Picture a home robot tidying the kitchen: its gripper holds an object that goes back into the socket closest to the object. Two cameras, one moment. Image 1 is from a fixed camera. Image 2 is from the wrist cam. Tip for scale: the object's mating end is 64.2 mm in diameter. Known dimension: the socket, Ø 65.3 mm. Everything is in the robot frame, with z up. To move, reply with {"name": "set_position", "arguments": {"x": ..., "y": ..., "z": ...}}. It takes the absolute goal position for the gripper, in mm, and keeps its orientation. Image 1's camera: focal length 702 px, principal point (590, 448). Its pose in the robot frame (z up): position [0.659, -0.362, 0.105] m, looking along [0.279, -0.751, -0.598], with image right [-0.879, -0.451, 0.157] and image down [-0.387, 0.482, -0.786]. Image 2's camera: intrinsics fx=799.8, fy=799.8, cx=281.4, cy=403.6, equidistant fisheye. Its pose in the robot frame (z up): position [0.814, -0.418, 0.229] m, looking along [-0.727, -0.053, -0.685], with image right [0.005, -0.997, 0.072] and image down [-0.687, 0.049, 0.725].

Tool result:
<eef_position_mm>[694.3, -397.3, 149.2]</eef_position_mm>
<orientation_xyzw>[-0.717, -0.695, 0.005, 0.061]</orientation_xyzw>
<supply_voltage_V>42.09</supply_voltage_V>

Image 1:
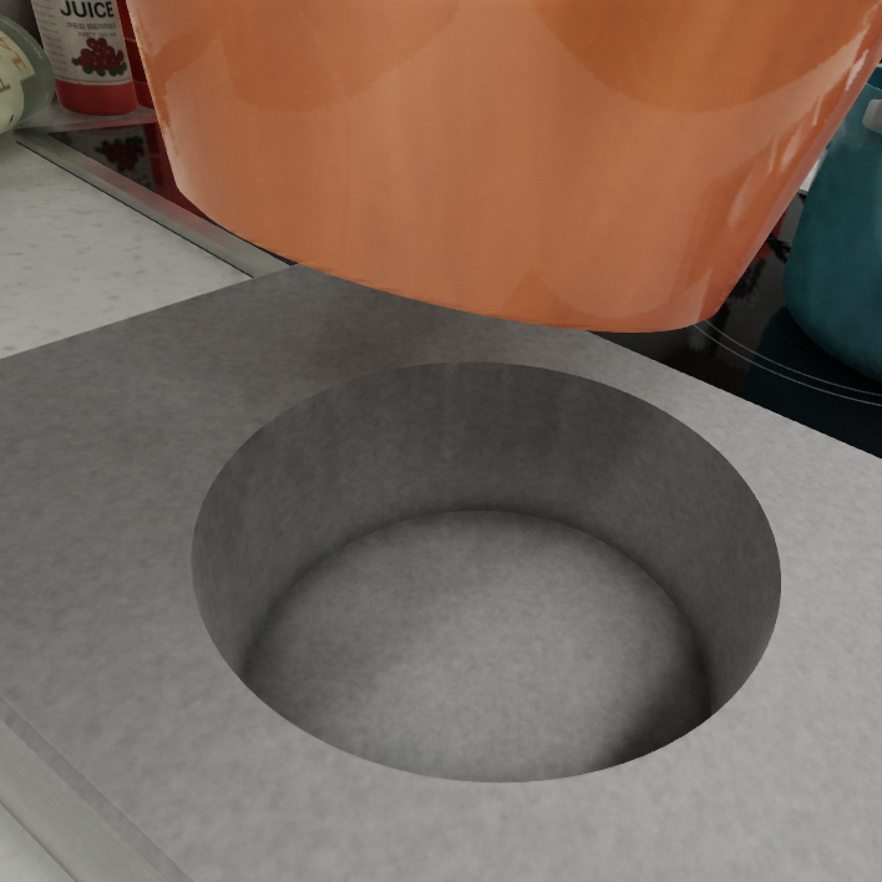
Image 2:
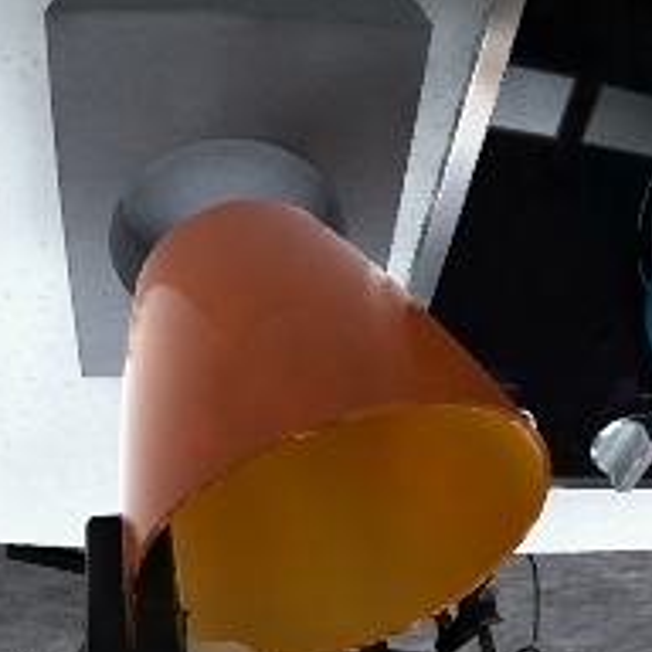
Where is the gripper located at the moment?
[694.3, -397.3, 149.2]

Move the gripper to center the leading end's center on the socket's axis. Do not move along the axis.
{"name": "set_position", "arguments": {"x": 685.9, "y": -395.2, "z": 149.2}}

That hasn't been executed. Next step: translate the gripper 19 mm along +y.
{"name": "set_position", "arguments": {"x": 694.3, "y": -378.3, "z": 149.2}}
